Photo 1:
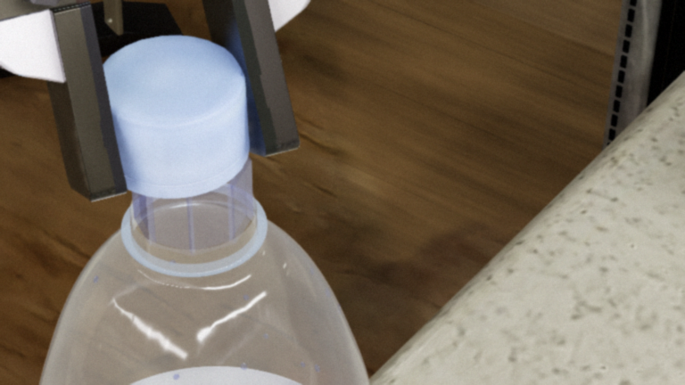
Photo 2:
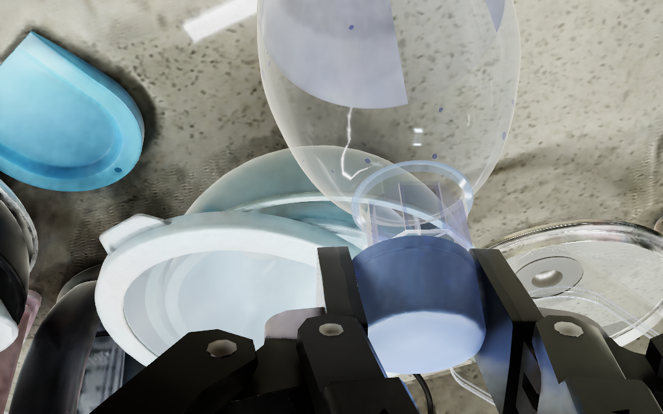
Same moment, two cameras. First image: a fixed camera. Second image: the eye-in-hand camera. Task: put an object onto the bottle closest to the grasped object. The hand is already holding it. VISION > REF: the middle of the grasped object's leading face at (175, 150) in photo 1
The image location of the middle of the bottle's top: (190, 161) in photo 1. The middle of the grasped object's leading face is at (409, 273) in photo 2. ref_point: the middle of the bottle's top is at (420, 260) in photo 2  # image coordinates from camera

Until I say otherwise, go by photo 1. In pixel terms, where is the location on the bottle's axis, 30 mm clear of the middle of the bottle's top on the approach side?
(183, 40)

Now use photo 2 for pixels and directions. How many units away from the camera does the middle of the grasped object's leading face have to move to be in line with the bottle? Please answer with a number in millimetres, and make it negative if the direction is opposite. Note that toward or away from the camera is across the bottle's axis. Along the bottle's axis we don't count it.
0.8

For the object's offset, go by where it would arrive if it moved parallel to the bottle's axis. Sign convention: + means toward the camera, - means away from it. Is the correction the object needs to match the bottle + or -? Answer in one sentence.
The correction is -.

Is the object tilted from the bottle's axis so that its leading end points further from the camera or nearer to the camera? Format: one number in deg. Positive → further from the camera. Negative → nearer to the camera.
-1

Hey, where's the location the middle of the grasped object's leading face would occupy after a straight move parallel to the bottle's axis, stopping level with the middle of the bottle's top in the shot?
(407, 260)

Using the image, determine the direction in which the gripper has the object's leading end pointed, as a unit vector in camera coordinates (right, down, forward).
[-0.03, -0.77, 0.63]

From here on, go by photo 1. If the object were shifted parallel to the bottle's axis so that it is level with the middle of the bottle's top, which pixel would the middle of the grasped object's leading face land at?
(176, 165)

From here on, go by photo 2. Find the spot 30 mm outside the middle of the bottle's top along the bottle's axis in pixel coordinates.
(439, 375)

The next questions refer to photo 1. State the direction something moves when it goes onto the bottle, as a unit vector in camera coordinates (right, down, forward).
[-0.01, 0.77, 0.64]

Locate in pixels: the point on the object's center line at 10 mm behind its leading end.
(172, 111)

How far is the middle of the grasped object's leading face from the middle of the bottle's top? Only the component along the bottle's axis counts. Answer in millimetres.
3.9 mm

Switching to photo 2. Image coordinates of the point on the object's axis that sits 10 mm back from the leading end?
(414, 311)

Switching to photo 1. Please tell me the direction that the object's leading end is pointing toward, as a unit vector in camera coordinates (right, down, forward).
[0.00, 0.75, 0.66]

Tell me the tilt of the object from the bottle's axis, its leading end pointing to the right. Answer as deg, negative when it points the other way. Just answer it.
0

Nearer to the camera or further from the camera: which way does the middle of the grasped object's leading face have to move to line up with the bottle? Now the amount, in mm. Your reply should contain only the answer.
0.9 mm further

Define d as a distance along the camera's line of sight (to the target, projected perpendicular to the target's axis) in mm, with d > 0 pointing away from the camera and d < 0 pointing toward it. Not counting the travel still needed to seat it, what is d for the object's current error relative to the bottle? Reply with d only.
-0.9
